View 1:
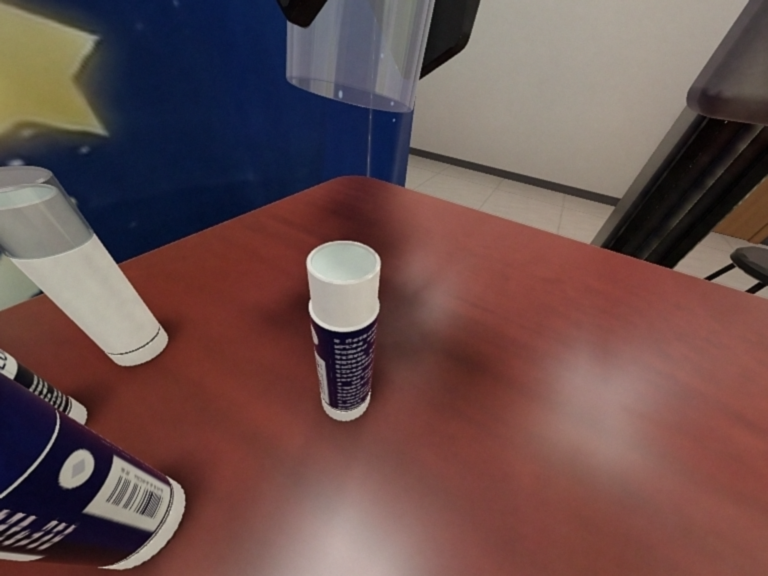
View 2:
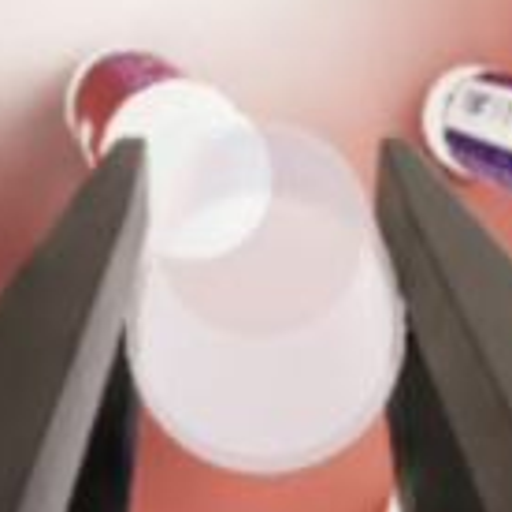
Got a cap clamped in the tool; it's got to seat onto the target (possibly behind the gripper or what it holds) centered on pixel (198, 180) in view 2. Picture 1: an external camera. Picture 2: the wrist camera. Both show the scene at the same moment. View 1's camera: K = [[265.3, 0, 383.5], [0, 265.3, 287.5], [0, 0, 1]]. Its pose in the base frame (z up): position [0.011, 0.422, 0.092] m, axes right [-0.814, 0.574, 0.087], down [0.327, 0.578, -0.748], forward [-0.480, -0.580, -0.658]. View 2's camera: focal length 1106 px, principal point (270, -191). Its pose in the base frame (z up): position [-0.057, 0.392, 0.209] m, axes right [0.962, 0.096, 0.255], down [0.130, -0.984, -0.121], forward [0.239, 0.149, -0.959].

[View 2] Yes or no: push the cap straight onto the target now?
No. Swing the cap's tail end 13° right and 6° up in the image, pivoting on its leading end. Move the cap 1.0 mm right and 2.2 mm down in the image. Then push it straight on.
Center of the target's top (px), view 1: (344, 259)
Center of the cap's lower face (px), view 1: (352, 97)
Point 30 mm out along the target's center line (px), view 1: (342, 154)
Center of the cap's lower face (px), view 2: (261, 234)
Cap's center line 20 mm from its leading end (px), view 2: (265, 310)
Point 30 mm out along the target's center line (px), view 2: (246, 229)
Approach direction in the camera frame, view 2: [-0.25, 0.12, 0.96]
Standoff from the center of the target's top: 41.1 mm
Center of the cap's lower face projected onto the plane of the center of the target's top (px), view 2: (192, 165)
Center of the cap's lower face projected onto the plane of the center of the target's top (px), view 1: (350, 262)
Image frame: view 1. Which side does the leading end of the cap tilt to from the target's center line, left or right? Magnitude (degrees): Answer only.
Left, 7°
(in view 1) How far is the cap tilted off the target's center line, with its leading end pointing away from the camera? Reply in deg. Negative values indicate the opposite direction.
-12
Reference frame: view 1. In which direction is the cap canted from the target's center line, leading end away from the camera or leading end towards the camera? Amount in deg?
Towards, 12°
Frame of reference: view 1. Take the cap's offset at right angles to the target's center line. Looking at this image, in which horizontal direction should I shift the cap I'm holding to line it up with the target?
To the left.
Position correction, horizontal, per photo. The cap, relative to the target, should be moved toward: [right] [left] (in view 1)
Left
